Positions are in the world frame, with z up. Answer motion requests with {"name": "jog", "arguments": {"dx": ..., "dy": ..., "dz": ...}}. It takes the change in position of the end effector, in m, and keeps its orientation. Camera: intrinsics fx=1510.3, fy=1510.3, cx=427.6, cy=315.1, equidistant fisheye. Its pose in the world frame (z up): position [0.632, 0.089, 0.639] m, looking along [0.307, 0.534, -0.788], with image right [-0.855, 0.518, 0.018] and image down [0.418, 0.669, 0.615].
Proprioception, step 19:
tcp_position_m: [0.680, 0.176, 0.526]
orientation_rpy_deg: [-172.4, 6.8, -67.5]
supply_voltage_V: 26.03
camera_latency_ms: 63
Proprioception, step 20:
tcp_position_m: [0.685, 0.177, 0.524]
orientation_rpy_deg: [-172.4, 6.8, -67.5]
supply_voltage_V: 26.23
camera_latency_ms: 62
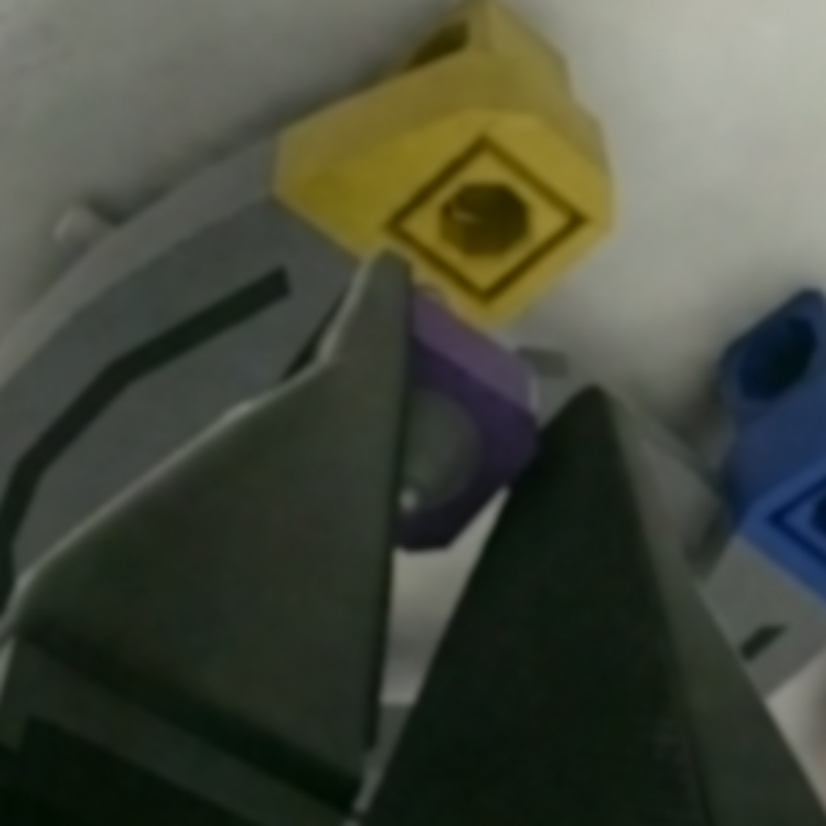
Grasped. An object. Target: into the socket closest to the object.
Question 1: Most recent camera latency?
62 ms
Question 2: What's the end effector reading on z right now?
0.524
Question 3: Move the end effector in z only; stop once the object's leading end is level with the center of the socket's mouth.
{"name": "jog", "arguments": {"dx": 0.000, "dy": 0.000, "dz": -0.021}}
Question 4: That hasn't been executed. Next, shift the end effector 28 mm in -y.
{"name": "jog", "arguments": {"dx": 0.000, "dy": -0.028, "dz": 0.000}}
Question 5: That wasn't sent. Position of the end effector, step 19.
[0.680, 0.176, 0.526]
